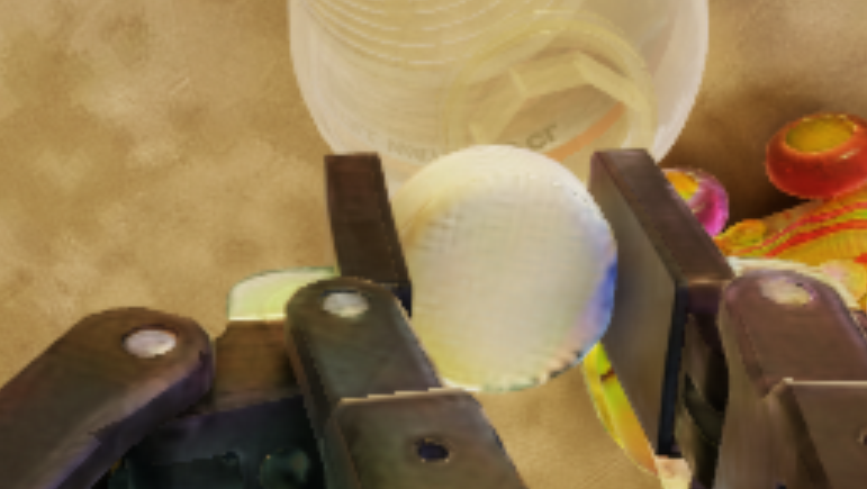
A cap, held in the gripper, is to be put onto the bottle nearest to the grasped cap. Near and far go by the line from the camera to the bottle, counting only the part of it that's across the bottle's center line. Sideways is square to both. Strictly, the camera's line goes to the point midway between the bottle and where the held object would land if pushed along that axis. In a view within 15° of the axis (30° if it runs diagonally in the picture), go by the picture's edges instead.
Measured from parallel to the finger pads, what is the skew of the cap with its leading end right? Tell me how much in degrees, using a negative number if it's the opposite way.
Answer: 0
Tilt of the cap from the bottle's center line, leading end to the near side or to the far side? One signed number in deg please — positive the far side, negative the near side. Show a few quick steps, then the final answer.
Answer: If it were straight, the cap would be seen about 33° from end-on
It's seen about 25° from end-on
Its tail end leans 33 - 25 = 8° to the near side, so its leading end points to the far side
So: 8
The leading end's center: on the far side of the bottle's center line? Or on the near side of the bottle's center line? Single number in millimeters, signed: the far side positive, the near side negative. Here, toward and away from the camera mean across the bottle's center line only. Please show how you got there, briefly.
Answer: Leading end at x=487, y=255, bottle at x=568, y=157
Gap along the axis ≈ 10.9 mm
Pushed straight on, it lands at x=471, y=213
Its miss has a component of 11.1 px to the far side
Scale that way ≈ 6.59 px/mm
Offset = 11.1 / 6.59 = 1.7 mm
So: 1.7
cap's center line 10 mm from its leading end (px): x=502, y=287
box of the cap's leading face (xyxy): [371, 144, 604, 359]
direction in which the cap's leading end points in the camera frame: [-0.02, -0.34, 0.94]
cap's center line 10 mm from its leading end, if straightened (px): x=504, y=298
